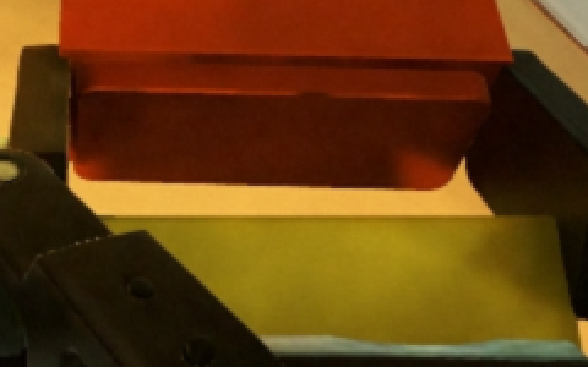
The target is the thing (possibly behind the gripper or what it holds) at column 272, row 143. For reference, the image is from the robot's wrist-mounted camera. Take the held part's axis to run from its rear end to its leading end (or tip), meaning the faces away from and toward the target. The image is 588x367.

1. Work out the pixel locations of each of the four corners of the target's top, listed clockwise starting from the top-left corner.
(75,87), (501,99), (446,193), (71,182)

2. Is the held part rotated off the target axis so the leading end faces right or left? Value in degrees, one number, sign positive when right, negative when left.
2

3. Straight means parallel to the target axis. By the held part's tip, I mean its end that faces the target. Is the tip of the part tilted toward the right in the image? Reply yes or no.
yes

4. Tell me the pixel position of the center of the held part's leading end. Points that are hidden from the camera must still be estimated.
(282,234)

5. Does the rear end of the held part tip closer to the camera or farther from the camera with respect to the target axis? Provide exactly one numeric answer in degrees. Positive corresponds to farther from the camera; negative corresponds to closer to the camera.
18

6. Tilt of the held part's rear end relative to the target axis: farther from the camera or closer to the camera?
farther

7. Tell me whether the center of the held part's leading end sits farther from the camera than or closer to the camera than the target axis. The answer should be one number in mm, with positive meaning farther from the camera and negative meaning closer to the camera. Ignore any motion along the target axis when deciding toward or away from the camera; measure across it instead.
-0.2

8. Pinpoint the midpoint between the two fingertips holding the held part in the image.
(258,90)

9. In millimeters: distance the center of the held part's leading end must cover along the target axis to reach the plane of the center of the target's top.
14.7 mm

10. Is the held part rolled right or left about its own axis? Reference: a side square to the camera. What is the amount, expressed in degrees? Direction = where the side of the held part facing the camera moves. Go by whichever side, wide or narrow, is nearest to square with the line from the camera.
12 deg right

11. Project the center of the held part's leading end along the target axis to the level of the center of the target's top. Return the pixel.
(271,142)
